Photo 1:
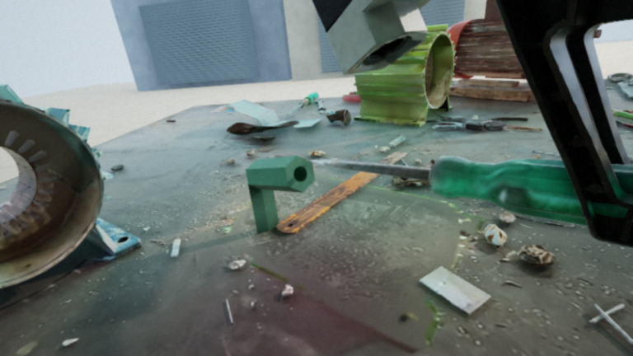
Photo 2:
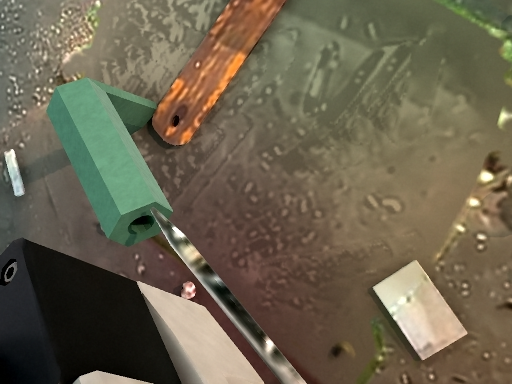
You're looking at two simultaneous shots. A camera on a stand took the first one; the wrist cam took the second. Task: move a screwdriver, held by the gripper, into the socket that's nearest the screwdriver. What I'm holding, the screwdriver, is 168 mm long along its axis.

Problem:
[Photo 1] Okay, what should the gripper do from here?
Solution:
Tilt the screwdriver's rear end 7° up in the image and 8° closer to the camera, pivoting on its leading end. Move the screwdriver 8.2 mm down in the image and 7.3 mm closer to the camera. Then guide it straight in.
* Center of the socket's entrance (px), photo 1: (300,174)
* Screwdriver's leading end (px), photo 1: (311,160)
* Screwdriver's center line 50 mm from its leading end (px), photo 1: (377,168)
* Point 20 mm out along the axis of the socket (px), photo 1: (318,173)
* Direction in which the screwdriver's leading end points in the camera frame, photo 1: [-0.67, -0.12, 0.73]
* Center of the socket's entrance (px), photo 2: (141,224)
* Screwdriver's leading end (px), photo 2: (152,208)
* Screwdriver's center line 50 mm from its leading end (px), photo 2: (252,332)
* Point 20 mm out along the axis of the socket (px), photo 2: (166,273)
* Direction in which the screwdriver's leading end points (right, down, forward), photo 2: [-0.63, -0.69, 0.36]
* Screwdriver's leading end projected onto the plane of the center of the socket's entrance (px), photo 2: (149,203)
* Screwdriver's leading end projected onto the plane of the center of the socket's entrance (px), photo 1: (309,160)
